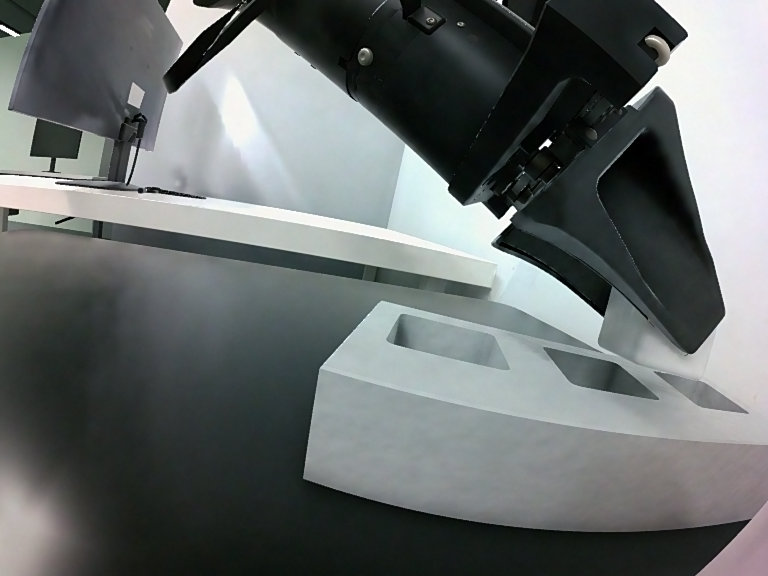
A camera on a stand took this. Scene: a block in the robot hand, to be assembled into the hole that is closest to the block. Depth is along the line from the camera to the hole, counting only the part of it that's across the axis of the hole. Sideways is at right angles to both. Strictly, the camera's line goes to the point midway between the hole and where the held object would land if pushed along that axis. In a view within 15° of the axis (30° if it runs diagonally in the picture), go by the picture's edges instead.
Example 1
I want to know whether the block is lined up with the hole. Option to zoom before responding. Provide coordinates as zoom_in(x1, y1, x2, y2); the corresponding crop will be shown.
zoom_in(480, 210, 760, 490)
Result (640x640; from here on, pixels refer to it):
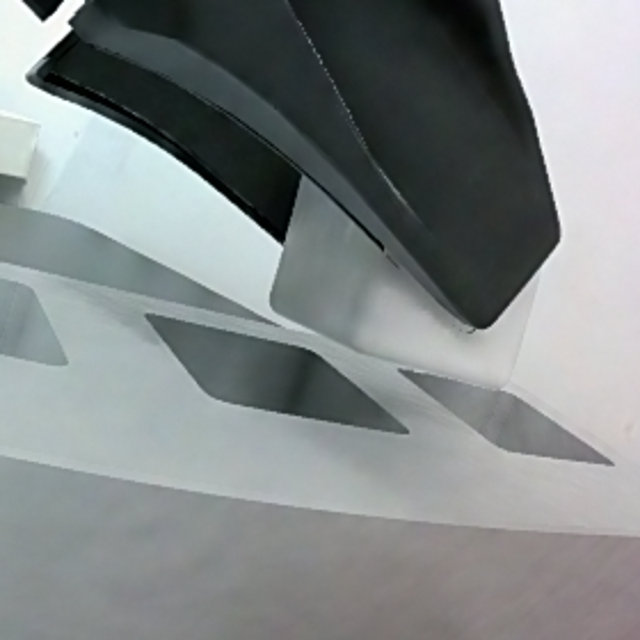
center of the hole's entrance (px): [270, 370]
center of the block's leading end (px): [380, 352]
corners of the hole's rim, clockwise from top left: [137, 310], [312, 349], [417, 437], [209, 399]
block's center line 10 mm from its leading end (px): [399, 290]
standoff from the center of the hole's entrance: 7.5 mm
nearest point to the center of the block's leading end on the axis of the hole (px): [287, 325]
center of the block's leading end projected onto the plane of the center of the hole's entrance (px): [363, 396]

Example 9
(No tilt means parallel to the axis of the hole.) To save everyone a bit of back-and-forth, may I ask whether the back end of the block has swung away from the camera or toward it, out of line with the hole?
Away

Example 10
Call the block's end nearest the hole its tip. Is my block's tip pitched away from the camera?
No.

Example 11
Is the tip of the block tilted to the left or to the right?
The tip is tilted to the right.

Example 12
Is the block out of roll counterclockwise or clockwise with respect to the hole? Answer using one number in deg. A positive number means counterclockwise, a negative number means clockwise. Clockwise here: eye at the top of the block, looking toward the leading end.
-1.8

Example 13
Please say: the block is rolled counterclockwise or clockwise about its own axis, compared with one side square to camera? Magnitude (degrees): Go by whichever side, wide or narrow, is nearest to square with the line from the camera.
counterclockwise, 35.4°
